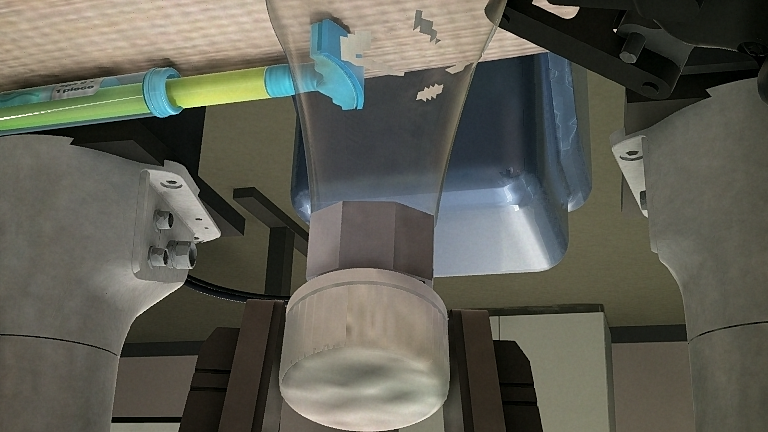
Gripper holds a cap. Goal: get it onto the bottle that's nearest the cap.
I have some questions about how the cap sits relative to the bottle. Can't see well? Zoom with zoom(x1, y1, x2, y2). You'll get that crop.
zoom(220, 182, 470, 432)
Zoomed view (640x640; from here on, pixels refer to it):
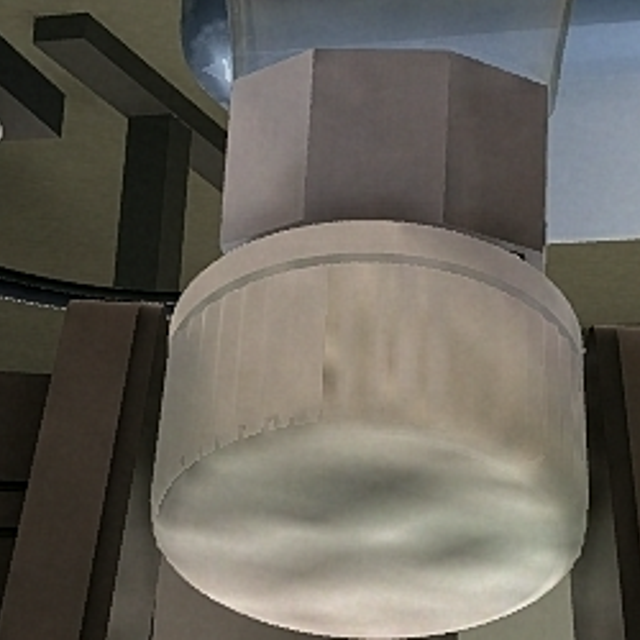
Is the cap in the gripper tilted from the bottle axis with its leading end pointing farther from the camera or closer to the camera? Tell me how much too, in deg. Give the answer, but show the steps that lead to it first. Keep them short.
If it were straight, the cap would be seen about 76° from end-on
It's seen about 55° from end-on
Its tail end leans 76 - 55 = 21° closer to the camera, so its leading end points farther from the camera
Answer: farther, 21°
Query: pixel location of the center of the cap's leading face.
(375, 346)
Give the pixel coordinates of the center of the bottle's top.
(386, 268)
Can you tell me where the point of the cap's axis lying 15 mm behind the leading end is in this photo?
(369, 519)
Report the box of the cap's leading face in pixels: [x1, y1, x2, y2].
[169, 219, 580, 456]
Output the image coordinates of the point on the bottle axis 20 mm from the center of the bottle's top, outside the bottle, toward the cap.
(374, 529)
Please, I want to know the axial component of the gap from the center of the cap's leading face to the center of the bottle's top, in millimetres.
6.1 mm
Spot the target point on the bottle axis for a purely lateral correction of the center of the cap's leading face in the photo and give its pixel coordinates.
(383, 346)
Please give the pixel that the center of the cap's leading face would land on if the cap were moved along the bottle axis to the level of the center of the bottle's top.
(379, 268)
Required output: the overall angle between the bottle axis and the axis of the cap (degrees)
21°
